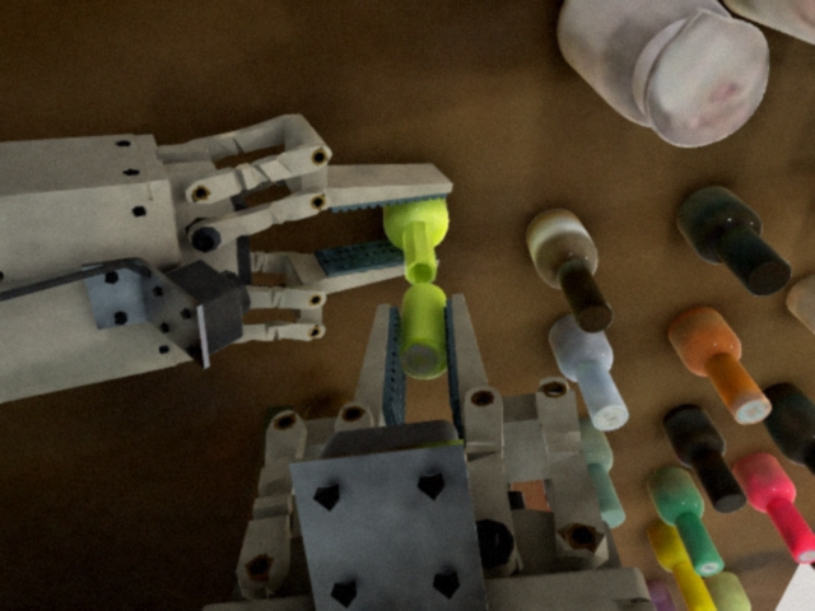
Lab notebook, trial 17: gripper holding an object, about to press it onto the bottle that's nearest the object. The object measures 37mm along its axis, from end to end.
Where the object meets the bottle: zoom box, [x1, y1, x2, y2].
[340, 230, 490, 380]
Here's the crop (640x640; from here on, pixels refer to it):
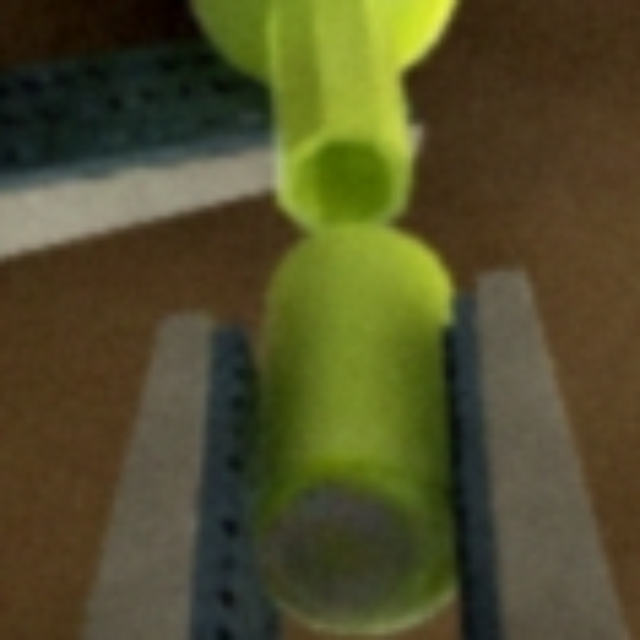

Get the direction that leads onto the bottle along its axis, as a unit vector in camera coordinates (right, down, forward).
[-0.04, -0.58, 0.81]

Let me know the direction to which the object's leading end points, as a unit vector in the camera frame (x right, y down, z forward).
[0.02, -0.54, 0.84]

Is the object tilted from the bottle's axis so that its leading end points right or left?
Right

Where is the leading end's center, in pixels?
(359, 300)

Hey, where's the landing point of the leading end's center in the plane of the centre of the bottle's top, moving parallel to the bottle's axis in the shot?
(350, 213)

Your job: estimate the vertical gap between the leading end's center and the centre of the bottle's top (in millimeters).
14.2 mm

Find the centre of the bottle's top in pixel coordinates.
(345, 183)

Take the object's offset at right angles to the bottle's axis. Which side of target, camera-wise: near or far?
Far.

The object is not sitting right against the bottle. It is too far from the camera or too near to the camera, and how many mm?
Too far from the camera, by 3.4 mm.

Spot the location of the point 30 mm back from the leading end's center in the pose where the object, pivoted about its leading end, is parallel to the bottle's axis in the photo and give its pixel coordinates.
(383, 517)

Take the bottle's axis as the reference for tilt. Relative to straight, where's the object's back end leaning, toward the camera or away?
It's leaning toward the camera.

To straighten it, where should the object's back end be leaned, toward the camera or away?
It should be leaned away from the camera.

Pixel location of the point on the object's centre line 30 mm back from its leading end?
(360, 501)
